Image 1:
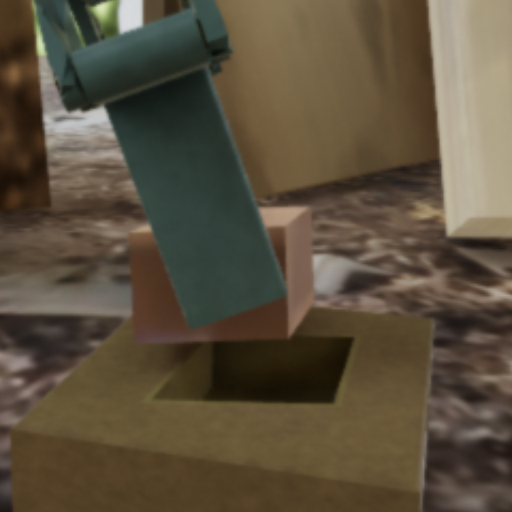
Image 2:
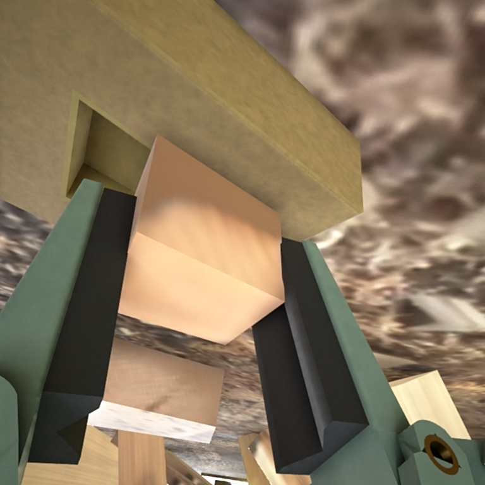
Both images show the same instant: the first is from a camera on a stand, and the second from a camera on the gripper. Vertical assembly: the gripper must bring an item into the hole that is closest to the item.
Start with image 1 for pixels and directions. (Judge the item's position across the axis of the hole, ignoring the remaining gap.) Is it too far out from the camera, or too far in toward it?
Too far out from the camera, 17 mm.
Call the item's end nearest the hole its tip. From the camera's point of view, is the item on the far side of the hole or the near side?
The far side
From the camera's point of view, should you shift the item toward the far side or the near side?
The near side
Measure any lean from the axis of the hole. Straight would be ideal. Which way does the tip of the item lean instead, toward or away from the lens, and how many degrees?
Toward the lens, 6°
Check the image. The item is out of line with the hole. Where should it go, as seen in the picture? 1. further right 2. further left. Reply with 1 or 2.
1
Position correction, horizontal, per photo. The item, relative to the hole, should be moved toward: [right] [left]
Right
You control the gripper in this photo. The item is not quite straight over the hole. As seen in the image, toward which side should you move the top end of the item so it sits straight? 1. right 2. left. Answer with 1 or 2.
1
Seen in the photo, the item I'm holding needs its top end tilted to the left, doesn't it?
No
